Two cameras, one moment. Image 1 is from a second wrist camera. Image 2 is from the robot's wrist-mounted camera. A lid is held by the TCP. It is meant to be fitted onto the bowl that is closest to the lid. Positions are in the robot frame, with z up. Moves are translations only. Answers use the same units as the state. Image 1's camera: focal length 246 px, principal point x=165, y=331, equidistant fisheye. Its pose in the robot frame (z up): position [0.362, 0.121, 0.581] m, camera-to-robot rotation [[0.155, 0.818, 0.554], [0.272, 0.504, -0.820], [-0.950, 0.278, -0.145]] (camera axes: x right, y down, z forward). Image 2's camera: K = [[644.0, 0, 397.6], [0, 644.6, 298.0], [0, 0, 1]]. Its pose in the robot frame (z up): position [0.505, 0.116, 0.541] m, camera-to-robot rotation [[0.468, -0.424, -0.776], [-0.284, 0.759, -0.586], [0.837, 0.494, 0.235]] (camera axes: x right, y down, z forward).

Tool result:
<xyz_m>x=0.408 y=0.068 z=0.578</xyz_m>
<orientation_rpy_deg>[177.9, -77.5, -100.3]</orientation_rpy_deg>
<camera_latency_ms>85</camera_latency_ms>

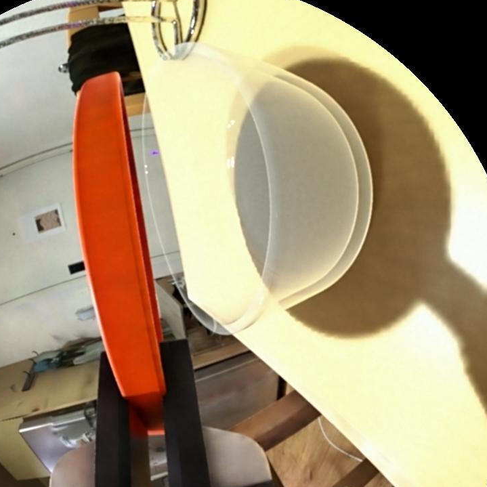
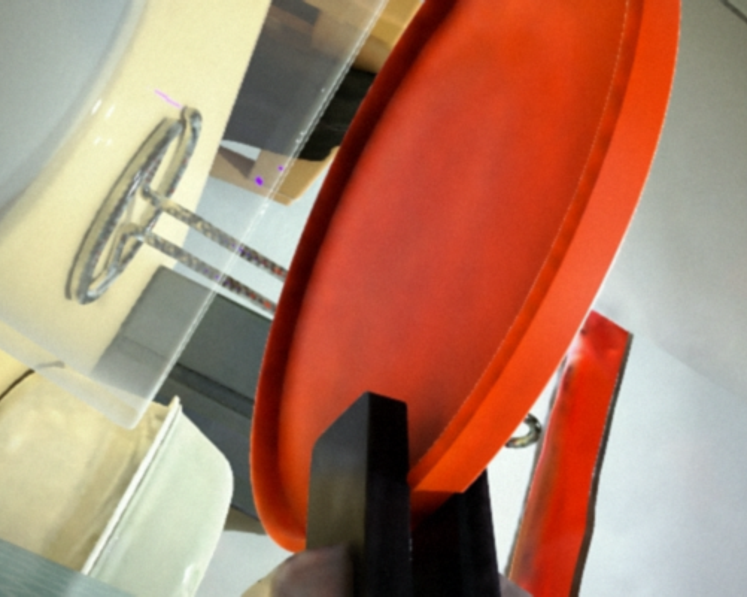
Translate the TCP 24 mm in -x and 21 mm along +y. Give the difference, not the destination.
x=-0.024 y=0.021 z=0.000
